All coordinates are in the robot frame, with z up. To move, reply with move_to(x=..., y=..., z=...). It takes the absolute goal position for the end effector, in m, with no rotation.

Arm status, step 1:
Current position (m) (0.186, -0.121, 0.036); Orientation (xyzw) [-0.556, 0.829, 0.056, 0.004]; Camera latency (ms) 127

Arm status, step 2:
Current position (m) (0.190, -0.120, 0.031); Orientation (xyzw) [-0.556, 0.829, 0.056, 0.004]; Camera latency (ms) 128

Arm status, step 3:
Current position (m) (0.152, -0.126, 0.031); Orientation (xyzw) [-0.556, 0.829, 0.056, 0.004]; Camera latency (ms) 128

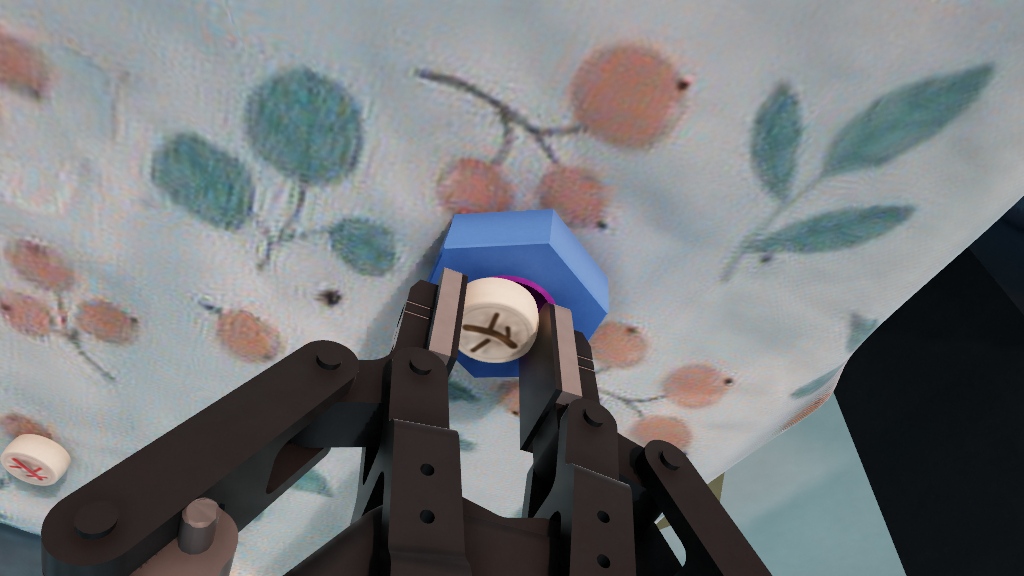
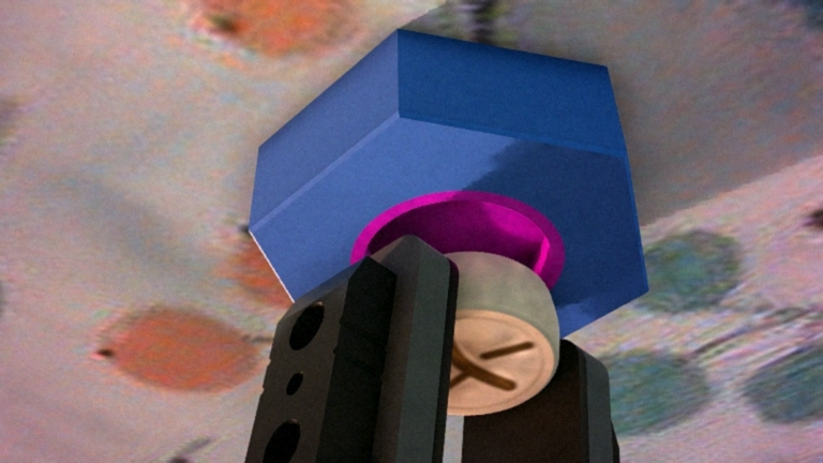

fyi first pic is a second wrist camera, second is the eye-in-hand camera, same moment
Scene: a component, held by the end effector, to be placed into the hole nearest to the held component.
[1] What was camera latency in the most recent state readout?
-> 128 ms

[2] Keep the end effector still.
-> move_to(x=0.152, y=-0.126, z=0.031)
